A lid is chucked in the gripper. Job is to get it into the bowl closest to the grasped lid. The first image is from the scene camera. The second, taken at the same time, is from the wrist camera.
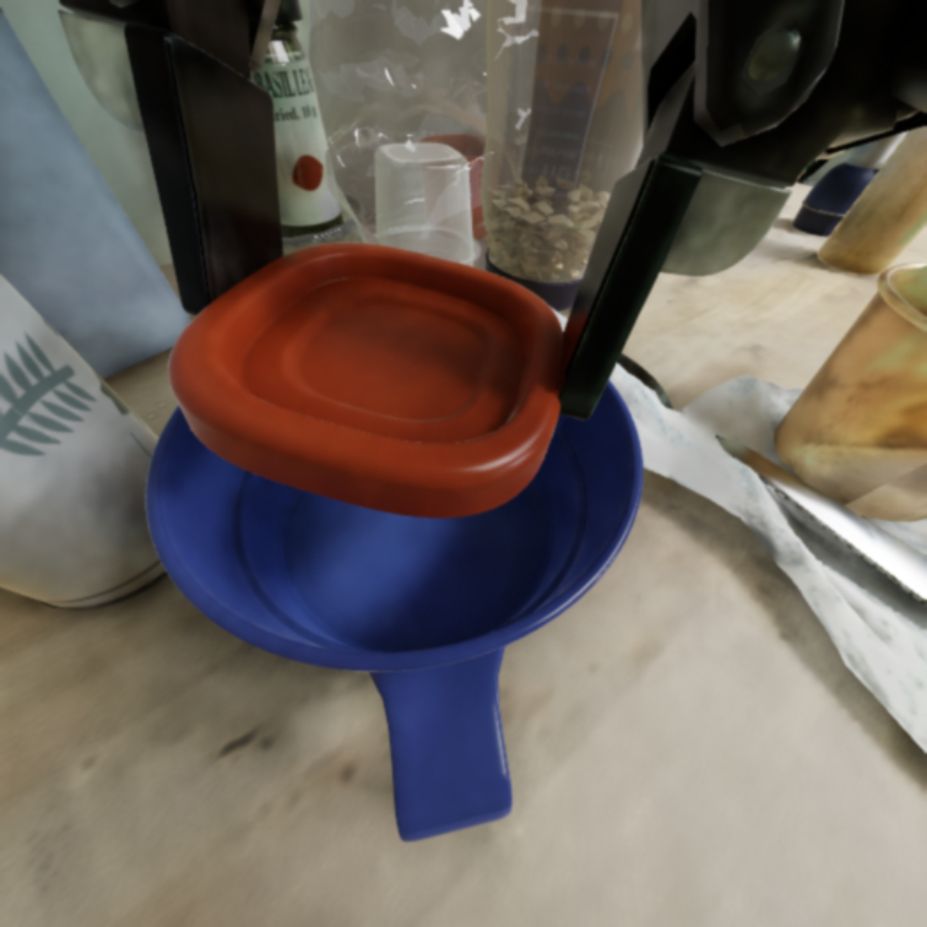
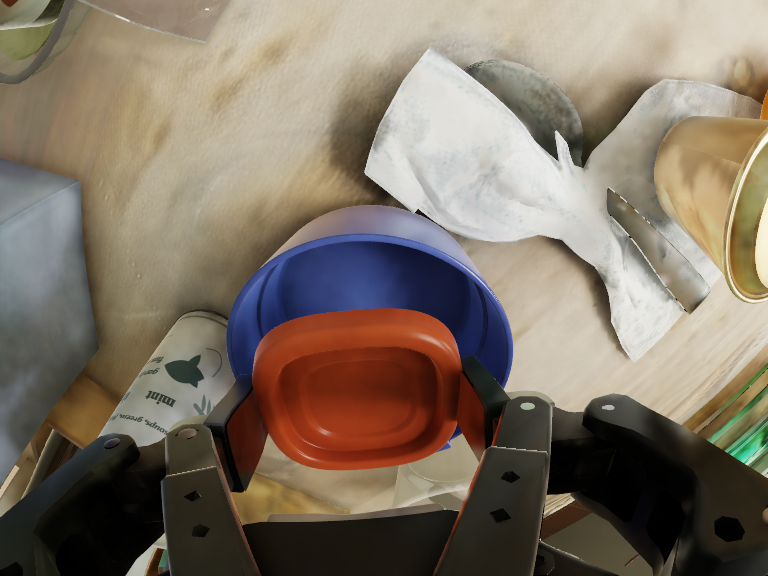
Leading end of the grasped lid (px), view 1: [398, 365]
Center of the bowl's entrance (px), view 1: [409, 409]
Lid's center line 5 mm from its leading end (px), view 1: [397, 344]
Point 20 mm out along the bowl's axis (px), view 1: [400, 330]
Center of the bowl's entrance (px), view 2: [367, 373]
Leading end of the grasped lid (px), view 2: [359, 394]
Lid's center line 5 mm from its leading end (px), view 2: [360, 404]
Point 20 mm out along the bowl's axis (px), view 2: [363, 414]
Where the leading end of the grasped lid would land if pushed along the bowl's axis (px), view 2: [361, 371]
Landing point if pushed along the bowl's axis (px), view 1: [403, 406]
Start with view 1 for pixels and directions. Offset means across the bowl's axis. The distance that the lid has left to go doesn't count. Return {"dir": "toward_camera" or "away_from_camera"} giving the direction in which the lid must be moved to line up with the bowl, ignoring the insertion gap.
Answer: {"dir": "toward_camera"}
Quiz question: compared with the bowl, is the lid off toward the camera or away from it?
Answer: Away from it
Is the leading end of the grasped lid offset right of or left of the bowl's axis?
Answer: Left
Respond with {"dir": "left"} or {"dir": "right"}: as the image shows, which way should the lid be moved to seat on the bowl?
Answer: {"dir": "right"}
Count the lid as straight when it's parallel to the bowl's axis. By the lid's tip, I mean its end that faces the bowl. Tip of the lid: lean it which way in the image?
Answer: Right
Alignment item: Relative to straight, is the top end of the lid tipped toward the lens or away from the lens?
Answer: The top end is tipped 2° toward the lens.
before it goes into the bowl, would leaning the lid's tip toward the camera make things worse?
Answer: no
